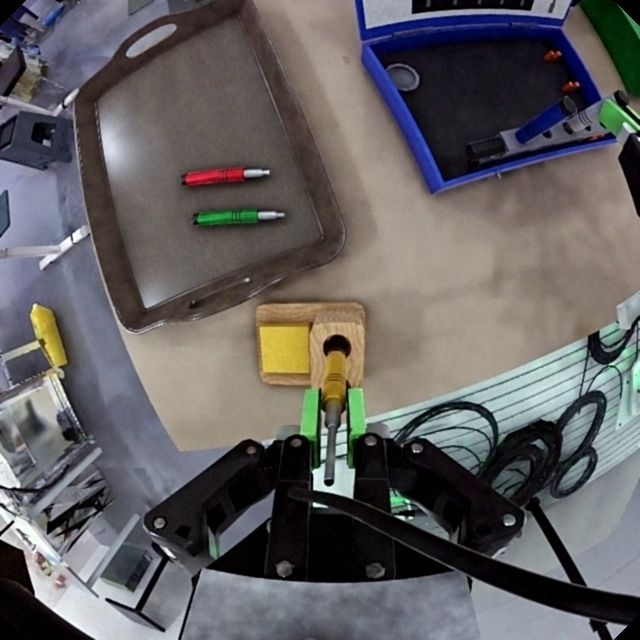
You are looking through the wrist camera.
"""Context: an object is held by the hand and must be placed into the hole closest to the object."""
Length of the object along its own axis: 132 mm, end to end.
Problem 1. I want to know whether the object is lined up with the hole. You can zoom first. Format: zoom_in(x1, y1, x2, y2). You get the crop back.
zoom_in(280, 300, 380, 400)
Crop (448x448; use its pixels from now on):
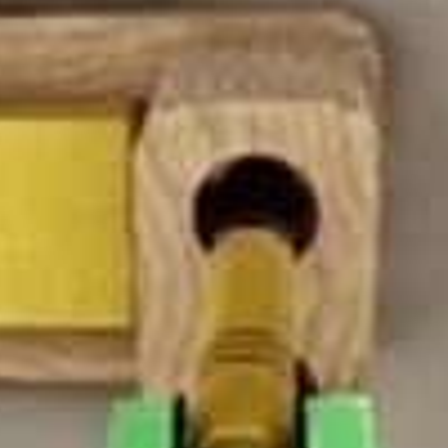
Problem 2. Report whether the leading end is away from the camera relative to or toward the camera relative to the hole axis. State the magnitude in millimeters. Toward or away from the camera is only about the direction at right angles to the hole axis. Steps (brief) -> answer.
Leading end at (253, 248), hole at (255, 215)
Gap along the axis ≈ 28.2 mm
Pushed straight in, it lands at (256, 196)
Its miss has a component of 18.5 px toward the camera
Scale that way ≈ 5.06 px/mm
Offset = 18.5 / 5.06 = 3.7 mm
So: toward, 3.7 mm
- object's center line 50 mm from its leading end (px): (246, 382)
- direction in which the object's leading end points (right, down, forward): [0.07, -0.24, 0.97]
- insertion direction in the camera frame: [0.07, -0.23, 0.97]
